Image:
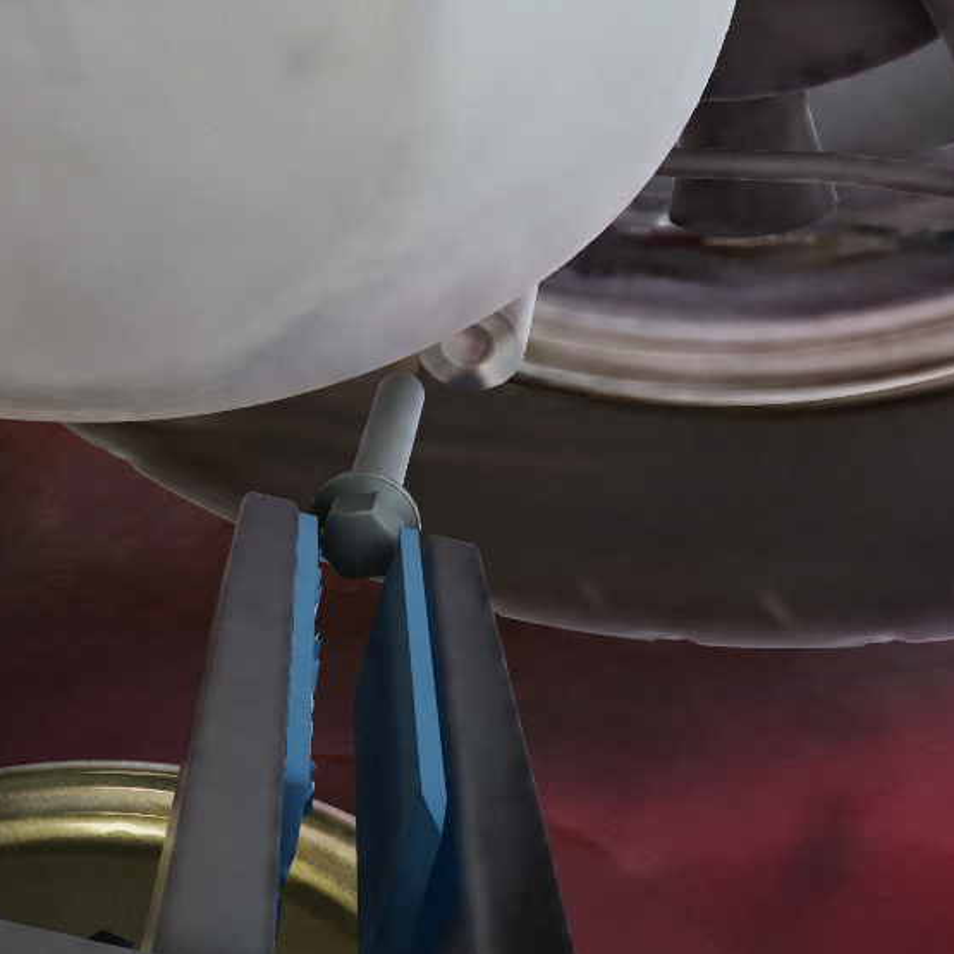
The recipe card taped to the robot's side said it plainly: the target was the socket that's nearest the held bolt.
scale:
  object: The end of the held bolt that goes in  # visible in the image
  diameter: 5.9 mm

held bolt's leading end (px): [401, 391]
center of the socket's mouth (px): [468, 346]
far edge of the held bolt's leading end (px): [396, 411]
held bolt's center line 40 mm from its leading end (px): [357, 546]
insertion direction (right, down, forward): [0.21, -0.50, 0.84]
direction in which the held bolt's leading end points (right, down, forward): [0.18, -0.35, 0.92]
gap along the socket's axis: 16.9 mm
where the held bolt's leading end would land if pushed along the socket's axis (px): [420, 322]
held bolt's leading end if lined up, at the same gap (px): [452, 416]
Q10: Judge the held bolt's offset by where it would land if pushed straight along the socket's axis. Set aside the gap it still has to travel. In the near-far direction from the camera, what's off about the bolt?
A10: It's too near the camera.
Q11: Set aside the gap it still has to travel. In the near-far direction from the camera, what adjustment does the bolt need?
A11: Move it farther from the camera.
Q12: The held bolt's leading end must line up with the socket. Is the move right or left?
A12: right
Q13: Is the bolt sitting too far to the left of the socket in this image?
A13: Yes
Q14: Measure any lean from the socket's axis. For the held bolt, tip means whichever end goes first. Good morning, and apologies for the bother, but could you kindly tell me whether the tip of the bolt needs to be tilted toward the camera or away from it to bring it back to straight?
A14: Toward
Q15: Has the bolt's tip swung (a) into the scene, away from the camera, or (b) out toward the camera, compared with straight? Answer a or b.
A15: a
